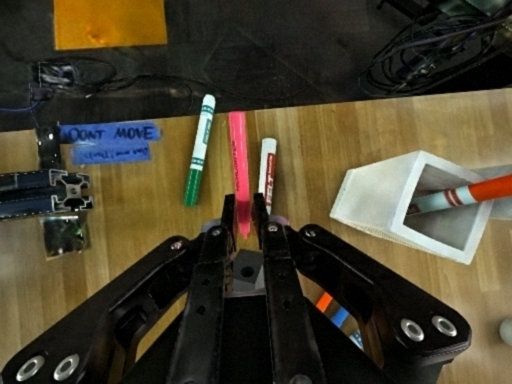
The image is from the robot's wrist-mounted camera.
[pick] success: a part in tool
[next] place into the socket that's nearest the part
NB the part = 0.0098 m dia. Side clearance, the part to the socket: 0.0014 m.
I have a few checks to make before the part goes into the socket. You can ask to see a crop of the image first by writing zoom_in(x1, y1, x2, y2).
zoom_in(190, 190, 300, 300)
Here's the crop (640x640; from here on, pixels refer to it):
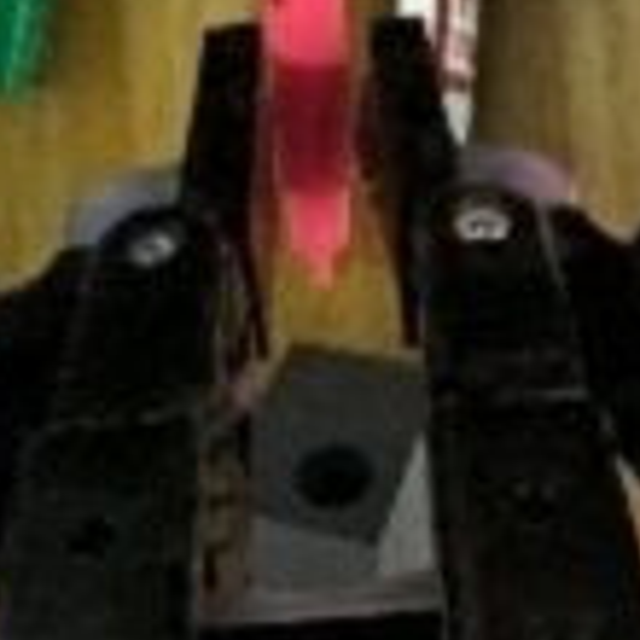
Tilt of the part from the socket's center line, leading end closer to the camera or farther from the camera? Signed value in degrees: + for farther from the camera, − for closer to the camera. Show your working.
If it were straight, the part would be seen about 54° from end-on
It's seen about 45° from end-on
Its tail end leans 54 - 45 = 9° closer to the camera, so its leading end points farther from the camera
Answer: 9
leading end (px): (323, 284)
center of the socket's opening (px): (334, 475)
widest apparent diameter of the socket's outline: 79 px
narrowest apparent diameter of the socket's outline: 62 px
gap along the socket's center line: 36.3 mm
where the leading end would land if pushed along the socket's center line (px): (336, 475)
